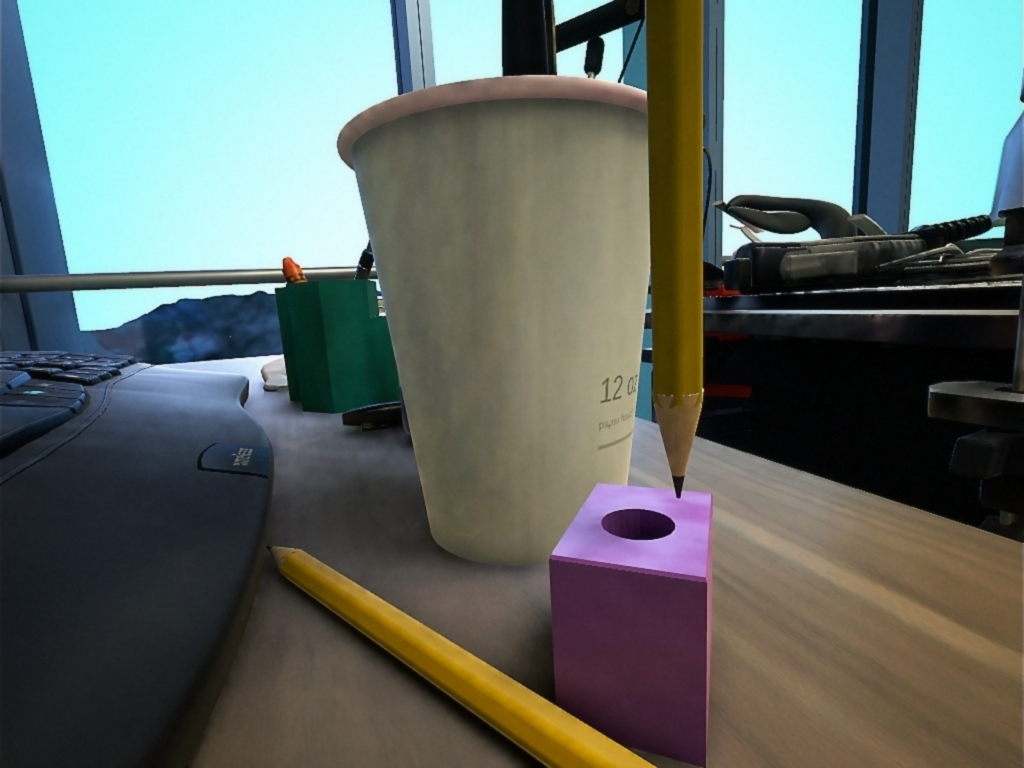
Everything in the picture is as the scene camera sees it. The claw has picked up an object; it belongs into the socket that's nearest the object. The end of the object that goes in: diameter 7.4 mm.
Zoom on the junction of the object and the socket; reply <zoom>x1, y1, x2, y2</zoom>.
<zoom>530, 270, 860, 600</zoom>
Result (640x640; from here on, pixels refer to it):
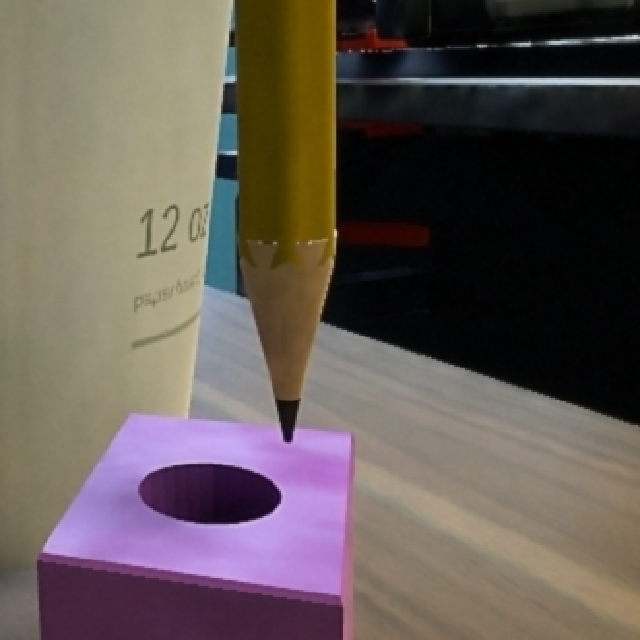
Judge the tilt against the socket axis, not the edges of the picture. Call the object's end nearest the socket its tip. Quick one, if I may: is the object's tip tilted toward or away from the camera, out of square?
Away
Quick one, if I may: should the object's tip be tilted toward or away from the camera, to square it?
Toward
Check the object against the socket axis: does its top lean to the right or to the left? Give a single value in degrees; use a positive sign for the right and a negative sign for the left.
0
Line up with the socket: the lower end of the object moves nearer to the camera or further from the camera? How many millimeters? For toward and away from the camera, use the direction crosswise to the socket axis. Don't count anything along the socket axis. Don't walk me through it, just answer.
2.1 mm further
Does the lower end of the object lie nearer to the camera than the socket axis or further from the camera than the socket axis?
Nearer
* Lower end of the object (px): (287, 441)
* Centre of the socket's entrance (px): (208, 491)
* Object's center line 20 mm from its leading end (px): (285, 200)
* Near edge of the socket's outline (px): (206, 524)
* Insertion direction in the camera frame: [0.06, 0.99, 0.16]
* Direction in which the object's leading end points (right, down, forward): [0.08, 0.97, 0.22]
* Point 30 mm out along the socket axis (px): (202, 141)
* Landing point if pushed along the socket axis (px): (288, 507)
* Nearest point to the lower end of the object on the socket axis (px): (207, 428)
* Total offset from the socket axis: 6.7 mm
